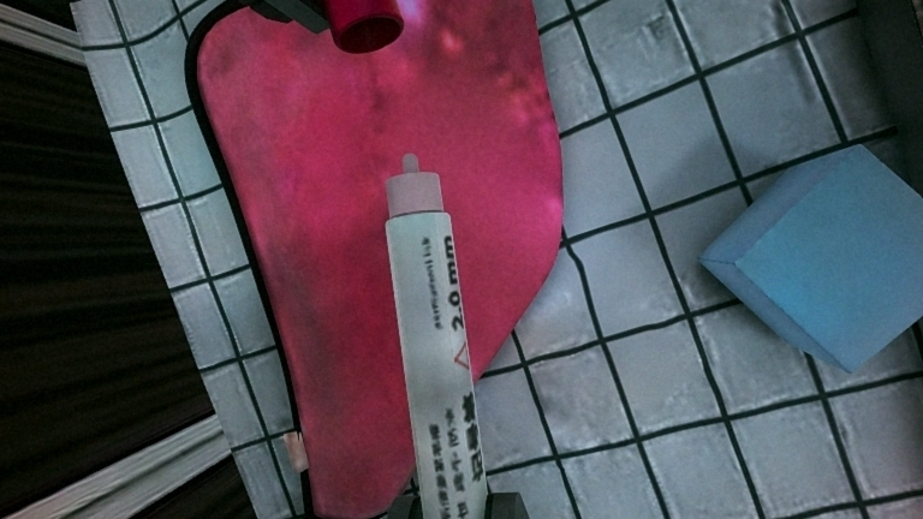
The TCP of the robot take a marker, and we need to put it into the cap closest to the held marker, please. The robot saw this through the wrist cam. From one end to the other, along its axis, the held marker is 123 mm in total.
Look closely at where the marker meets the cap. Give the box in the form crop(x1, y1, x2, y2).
crop(200, 0, 630, 430)
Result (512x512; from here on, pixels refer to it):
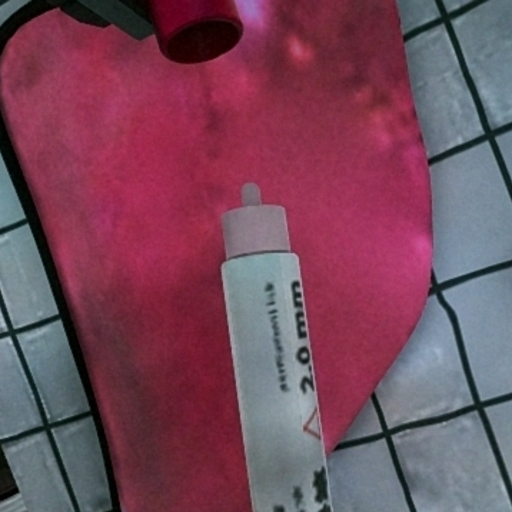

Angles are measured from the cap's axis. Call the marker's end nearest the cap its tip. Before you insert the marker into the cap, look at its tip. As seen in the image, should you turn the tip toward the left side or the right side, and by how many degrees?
The left side, 10 degrees

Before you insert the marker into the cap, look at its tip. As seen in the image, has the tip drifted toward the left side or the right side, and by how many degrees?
The right side, 10 degrees

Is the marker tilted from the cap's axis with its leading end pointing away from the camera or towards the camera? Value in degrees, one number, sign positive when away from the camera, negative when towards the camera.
2

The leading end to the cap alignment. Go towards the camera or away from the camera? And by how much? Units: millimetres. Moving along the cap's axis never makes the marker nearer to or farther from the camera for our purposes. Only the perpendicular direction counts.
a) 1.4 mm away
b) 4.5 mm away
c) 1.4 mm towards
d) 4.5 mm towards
d

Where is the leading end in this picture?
(249, 182)

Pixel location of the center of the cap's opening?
(203, 42)

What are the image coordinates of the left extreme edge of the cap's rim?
(167, 53)

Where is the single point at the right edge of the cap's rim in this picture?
(238, 31)

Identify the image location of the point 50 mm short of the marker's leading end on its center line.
(283, 438)

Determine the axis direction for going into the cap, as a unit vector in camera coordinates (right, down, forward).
[-0.31, -0.95, 0.01]

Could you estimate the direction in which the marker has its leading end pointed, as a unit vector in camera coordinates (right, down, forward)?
[-0.14, -0.99, 0.04]

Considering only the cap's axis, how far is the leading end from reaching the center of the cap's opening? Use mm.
26.7 mm

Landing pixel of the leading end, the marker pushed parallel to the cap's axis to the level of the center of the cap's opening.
(207, 53)

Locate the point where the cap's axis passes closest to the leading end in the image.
(247, 177)

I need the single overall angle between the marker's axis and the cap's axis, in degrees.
10°
